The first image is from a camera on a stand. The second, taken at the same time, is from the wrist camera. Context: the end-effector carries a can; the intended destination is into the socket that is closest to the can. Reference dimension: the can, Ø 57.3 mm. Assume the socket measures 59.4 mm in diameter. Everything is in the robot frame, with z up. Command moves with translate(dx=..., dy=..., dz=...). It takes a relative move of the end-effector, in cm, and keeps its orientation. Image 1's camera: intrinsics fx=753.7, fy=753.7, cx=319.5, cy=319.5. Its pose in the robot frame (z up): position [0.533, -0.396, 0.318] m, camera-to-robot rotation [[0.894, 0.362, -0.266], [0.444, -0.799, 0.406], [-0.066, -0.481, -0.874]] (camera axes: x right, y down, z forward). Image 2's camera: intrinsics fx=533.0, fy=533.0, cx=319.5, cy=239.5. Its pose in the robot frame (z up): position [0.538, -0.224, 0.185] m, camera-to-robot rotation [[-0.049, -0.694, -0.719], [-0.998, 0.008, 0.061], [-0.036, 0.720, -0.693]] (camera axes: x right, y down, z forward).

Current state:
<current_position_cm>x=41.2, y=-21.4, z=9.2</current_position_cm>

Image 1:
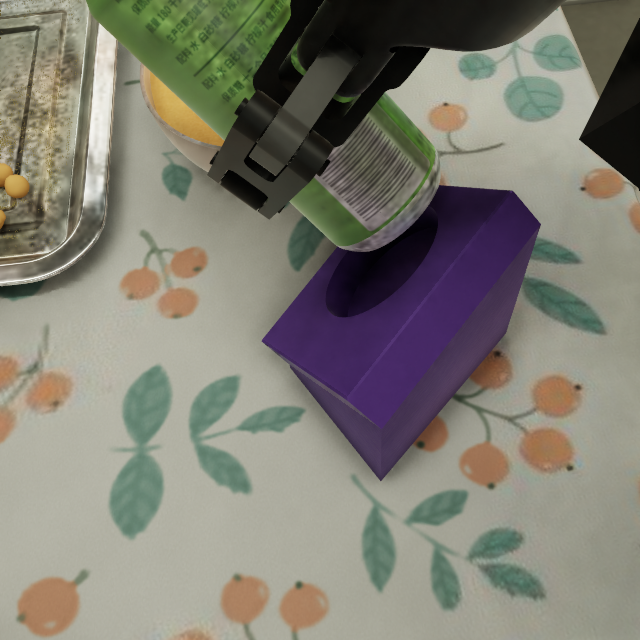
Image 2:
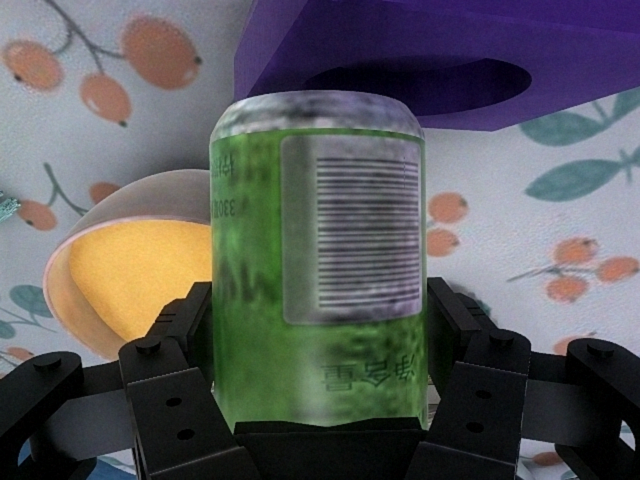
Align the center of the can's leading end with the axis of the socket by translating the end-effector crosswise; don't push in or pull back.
translate(dx=0.1, dy=-2.5, dz=0.1)
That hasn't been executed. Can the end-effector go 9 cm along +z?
translate(dx=0.0, dy=0.0, dz=9.0)
